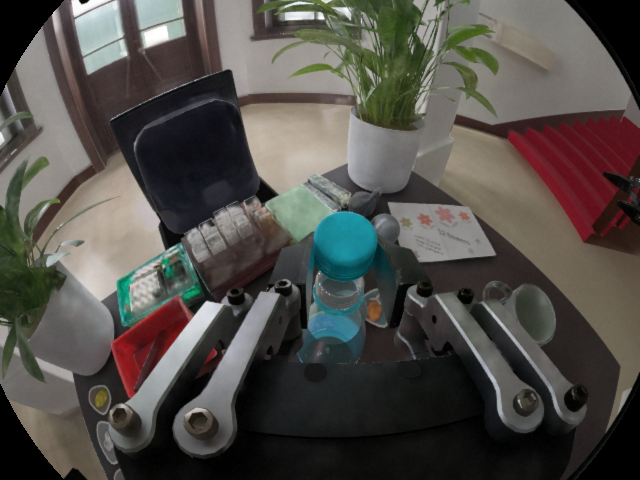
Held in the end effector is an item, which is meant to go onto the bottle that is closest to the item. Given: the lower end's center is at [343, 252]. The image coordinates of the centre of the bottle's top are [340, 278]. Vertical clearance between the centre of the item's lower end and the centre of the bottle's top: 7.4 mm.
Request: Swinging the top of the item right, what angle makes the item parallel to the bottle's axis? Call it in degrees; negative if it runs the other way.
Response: 0
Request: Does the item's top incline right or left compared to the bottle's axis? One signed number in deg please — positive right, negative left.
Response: 0
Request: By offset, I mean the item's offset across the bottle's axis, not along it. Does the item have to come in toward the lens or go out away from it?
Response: in
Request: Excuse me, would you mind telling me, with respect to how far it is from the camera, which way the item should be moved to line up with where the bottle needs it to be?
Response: Nearer the camera
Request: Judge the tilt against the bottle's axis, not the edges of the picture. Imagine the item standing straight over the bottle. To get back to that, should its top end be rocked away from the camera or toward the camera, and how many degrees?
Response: Away from the camera, 9 degrees.
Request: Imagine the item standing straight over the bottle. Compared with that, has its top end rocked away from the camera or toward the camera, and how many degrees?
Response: Toward the camera, 9 degrees.
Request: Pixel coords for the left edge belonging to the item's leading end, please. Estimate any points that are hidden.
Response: [313, 248]
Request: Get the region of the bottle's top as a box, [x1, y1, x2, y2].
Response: [317, 259, 363, 299]
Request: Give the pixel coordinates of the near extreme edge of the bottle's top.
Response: [337, 299]
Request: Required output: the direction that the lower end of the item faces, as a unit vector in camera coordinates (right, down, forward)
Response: [0.02, 0.50, 0.86]
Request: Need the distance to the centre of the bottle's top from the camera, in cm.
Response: 12.6 cm
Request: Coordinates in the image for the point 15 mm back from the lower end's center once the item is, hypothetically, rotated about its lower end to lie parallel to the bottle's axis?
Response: [346, 234]
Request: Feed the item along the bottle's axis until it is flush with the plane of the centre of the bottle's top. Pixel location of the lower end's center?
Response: [342, 260]
